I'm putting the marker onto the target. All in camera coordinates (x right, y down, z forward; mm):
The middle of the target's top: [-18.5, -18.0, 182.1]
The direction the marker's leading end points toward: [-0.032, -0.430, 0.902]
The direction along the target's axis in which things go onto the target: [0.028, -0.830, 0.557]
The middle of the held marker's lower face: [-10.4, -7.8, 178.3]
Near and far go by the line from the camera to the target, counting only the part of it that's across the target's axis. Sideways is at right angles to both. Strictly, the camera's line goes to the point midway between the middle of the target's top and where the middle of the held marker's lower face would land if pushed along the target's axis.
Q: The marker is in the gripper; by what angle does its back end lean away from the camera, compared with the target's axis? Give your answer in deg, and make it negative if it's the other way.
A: -31
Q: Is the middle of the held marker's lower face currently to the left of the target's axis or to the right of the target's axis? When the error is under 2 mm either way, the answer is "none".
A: Right
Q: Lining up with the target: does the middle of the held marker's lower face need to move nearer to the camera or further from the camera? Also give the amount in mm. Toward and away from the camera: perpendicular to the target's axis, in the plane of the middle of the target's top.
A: 1.4 mm nearer
